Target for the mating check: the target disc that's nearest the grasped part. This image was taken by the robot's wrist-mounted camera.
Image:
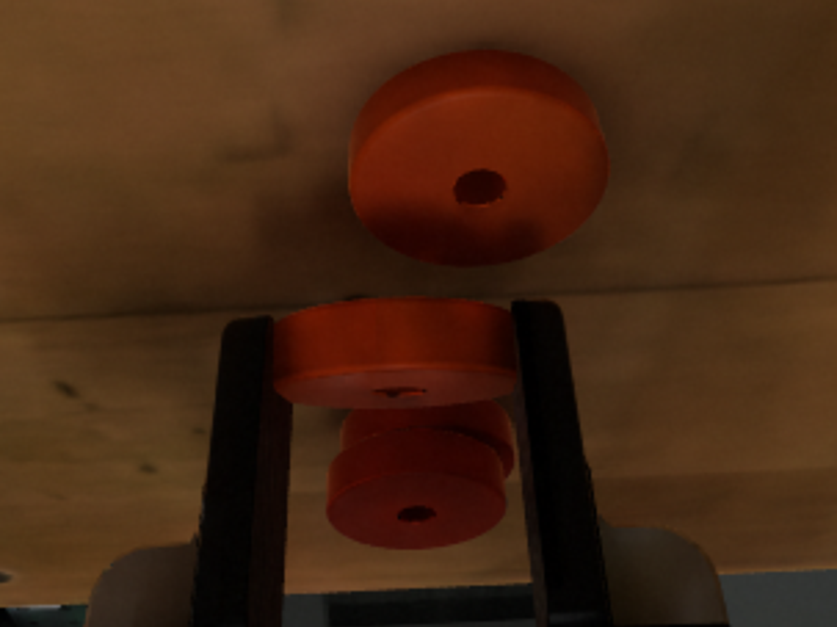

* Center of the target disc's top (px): (479, 189)
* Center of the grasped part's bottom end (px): (395, 326)
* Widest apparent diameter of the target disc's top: 265 px
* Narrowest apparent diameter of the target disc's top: 177 px
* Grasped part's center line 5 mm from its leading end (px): (397, 361)
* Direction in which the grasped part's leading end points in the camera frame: [-0.03, -0.90, 0.44]
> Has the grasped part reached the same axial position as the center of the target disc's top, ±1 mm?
No
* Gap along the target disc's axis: 13 mm
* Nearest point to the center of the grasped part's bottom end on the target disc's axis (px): (489, 258)
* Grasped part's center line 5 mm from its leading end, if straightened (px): (397, 356)
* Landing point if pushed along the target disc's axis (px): (393, 257)
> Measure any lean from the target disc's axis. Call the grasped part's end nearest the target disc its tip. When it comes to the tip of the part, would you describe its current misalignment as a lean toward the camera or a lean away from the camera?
Toward
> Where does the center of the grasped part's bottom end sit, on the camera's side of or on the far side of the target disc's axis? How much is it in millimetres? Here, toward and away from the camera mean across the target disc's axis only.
14 mm to the far side
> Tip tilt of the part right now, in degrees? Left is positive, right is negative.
-2°
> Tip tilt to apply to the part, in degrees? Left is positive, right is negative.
+2°
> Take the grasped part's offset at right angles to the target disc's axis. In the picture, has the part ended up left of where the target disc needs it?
Yes
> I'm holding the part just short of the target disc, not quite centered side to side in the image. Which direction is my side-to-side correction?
Rightward.
